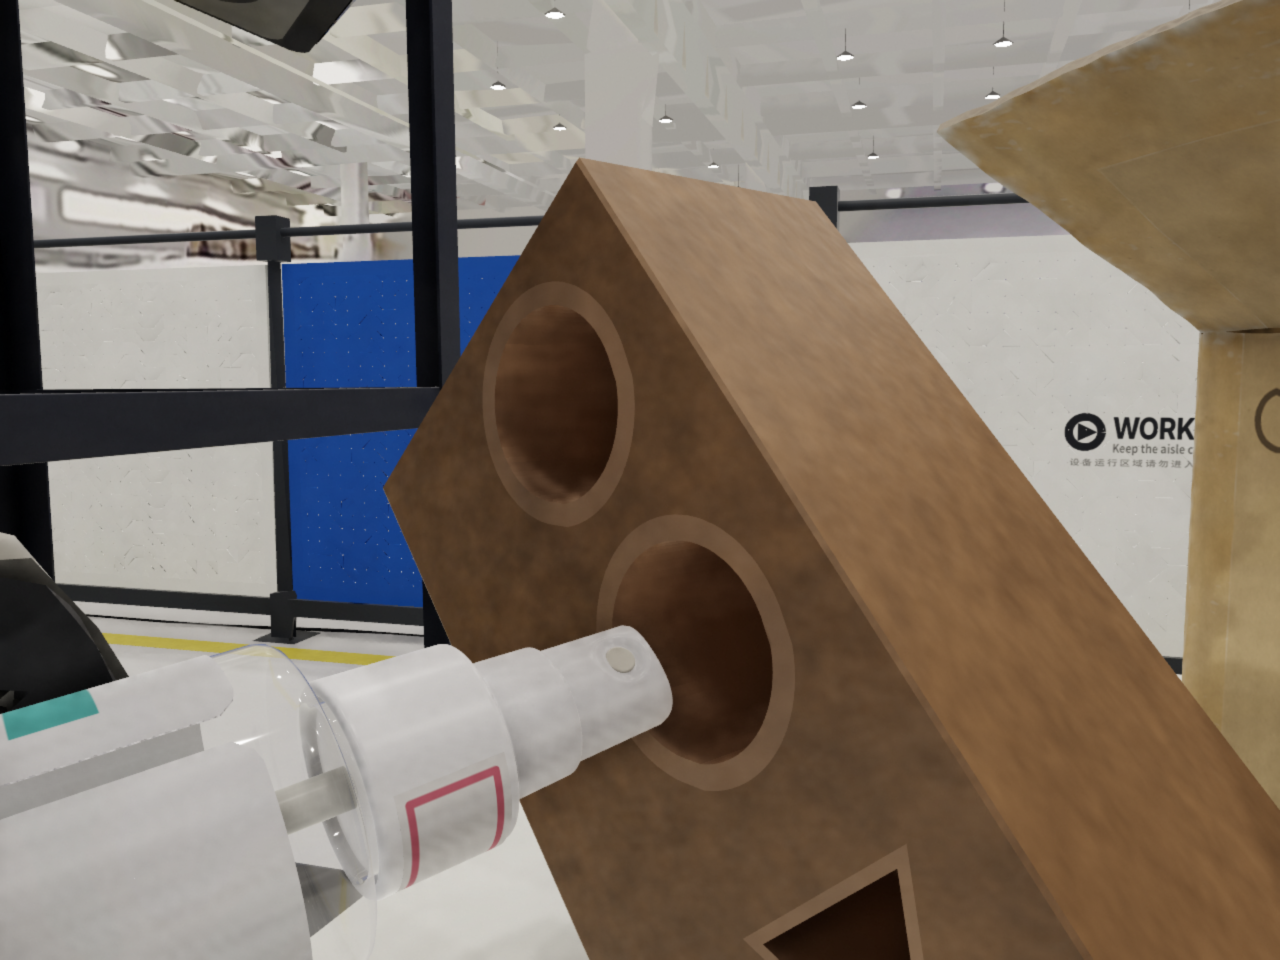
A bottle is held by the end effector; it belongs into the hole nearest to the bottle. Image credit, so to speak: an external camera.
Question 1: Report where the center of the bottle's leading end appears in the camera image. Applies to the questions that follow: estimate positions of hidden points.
(643, 673)

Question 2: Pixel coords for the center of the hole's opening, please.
(685, 651)

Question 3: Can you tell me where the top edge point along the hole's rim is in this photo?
(657, 543)

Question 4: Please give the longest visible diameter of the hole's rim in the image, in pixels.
227 px

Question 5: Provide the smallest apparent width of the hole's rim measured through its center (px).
153 px

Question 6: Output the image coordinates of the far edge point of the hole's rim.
(616, 670)

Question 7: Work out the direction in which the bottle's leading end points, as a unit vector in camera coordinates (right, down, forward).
[0.81, -0.21, 0.55]

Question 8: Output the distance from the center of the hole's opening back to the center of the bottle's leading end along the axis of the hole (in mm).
4.3 mm

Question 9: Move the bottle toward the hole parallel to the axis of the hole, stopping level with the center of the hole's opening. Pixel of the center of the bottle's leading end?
(665, 667)

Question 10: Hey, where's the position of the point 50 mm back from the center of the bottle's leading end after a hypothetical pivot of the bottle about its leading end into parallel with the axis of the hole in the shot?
(307, 763)

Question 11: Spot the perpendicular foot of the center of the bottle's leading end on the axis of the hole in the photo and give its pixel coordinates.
(664, 657)

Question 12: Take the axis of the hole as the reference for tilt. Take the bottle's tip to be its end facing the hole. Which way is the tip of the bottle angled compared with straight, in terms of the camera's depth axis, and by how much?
Toward the camera, 10°

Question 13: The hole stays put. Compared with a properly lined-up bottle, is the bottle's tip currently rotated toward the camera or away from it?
The tip is rotated 10° toward the camera.

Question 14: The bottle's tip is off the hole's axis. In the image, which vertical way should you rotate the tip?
Down

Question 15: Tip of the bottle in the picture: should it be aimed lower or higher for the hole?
lower

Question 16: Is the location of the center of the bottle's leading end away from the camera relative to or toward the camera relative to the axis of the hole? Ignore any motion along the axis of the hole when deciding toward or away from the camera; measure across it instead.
Away

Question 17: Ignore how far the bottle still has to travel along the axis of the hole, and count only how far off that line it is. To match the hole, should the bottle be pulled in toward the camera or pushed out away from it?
Pulled in
